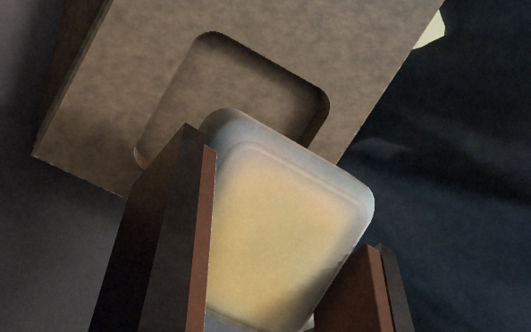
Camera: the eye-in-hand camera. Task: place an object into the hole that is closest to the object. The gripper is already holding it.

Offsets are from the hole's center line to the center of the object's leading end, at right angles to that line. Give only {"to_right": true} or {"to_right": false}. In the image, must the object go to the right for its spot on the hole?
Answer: {"to_right": true}
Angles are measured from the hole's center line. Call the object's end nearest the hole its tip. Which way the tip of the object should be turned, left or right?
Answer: It should be turned to the right.
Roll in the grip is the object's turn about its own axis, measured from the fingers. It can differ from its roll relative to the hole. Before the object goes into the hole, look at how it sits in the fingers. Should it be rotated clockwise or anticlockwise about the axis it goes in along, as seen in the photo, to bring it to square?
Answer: It should be rotated clockwise.
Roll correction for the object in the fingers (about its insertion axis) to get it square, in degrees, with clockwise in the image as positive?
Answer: 3°
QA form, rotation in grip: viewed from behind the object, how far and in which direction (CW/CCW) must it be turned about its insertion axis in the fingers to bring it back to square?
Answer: 3° CW
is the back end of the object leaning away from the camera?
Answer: no
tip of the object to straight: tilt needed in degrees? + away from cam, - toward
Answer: -4°
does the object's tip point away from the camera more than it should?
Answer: yes
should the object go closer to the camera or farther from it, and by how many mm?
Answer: closer to the camera, 4.0 mm
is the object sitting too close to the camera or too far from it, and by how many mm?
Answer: too far from the camera, 4.0 mm
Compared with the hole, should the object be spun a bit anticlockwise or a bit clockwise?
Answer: anticlockwise
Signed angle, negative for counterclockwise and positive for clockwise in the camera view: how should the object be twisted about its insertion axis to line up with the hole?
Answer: -2°
